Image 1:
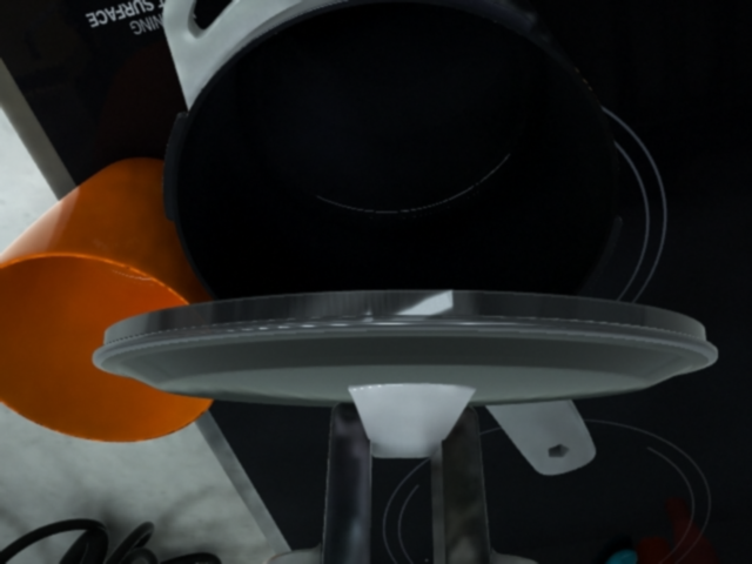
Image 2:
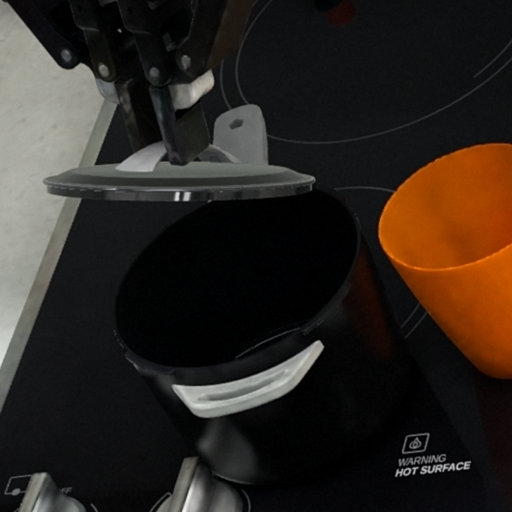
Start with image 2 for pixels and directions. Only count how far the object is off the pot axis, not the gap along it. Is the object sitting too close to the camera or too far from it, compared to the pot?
Too close

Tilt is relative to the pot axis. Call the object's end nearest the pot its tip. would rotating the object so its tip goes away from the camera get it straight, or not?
yes

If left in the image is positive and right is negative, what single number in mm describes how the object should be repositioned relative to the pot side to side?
-4.7 mm

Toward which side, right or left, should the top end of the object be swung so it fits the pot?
left

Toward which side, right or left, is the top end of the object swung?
right

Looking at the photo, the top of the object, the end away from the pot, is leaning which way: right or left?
right
